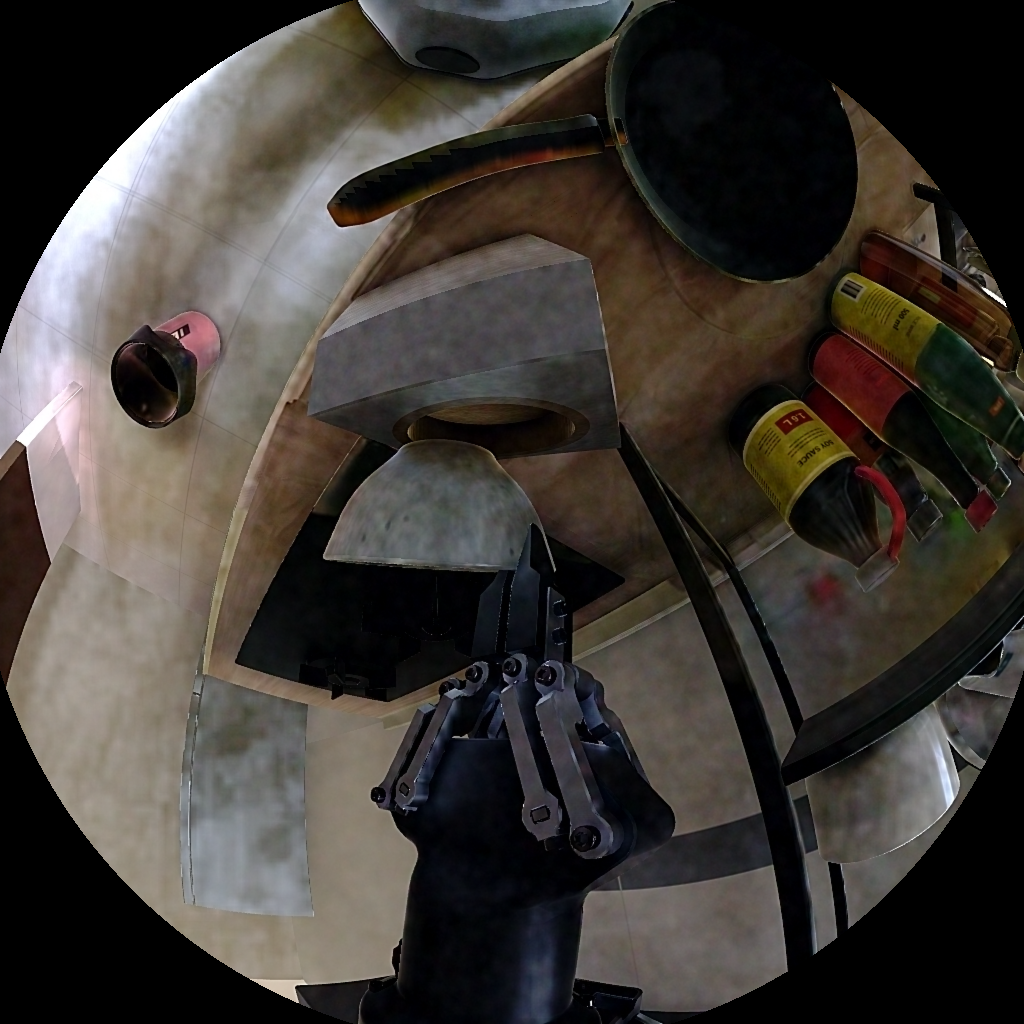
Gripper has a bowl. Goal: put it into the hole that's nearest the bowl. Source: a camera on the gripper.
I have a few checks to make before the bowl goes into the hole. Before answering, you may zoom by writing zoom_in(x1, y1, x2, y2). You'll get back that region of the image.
zoom_in(170, 240, 660, 730)
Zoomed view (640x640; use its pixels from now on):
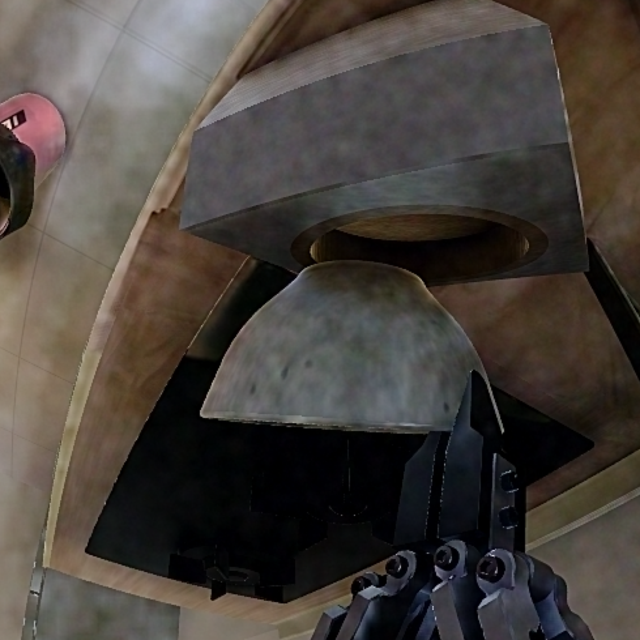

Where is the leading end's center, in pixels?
(361, 282)

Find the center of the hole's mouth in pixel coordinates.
(419, 253)

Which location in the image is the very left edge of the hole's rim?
(311, 256)

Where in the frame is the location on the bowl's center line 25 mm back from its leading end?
(356, 345)

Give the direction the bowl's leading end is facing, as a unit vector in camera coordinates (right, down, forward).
[0.03, -0.98, 0.17]

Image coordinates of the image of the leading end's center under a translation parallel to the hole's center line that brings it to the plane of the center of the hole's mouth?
(361, 253)

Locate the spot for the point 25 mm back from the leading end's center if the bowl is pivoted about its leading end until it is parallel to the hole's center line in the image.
(361, 345)

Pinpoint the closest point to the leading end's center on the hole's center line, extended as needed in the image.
(420, 282)

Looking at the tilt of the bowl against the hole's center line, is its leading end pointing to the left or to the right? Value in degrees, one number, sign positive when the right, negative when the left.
5

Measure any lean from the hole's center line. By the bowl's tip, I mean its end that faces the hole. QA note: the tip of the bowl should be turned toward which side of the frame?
Left

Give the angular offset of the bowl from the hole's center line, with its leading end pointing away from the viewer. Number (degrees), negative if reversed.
5

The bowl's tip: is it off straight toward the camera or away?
Away, by 5°.
